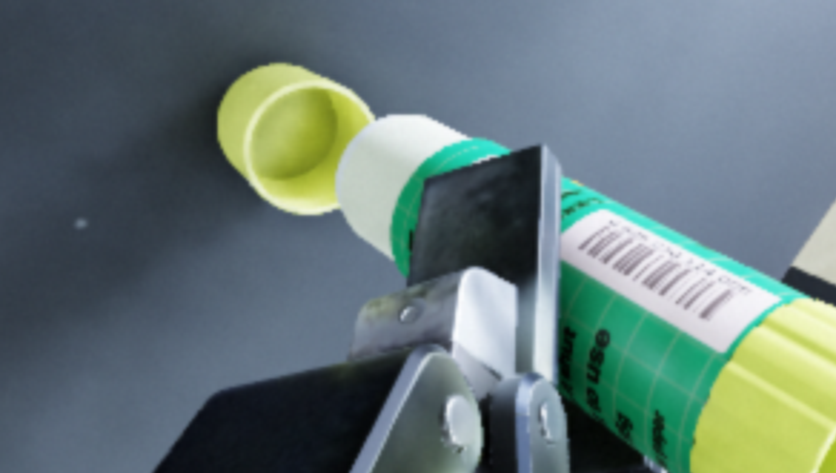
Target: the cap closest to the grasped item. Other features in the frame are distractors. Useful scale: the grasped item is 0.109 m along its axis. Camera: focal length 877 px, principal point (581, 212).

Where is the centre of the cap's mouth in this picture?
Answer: (314, 148)
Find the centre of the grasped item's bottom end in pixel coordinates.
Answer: (389, 173)
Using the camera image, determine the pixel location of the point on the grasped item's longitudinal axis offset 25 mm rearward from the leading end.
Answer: (462, 217)
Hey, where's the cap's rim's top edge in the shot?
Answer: (308, 86)
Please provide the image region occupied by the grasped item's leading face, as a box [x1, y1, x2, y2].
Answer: [333, 114, 441, 230]
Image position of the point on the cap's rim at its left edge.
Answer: (249, 157)
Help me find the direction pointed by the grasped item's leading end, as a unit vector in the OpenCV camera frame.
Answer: [-0.67, -0.35, 0.65]
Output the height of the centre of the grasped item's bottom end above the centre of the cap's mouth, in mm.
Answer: 28
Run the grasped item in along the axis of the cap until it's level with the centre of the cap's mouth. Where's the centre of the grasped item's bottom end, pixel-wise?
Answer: (345, 144)
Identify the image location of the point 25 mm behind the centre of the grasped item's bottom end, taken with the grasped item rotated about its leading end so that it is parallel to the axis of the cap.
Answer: (440, 206)
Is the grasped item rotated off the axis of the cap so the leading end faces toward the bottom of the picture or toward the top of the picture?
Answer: Up
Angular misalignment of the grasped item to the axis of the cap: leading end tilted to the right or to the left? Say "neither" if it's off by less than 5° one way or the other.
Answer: Left
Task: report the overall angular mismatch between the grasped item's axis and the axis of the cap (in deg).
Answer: 12
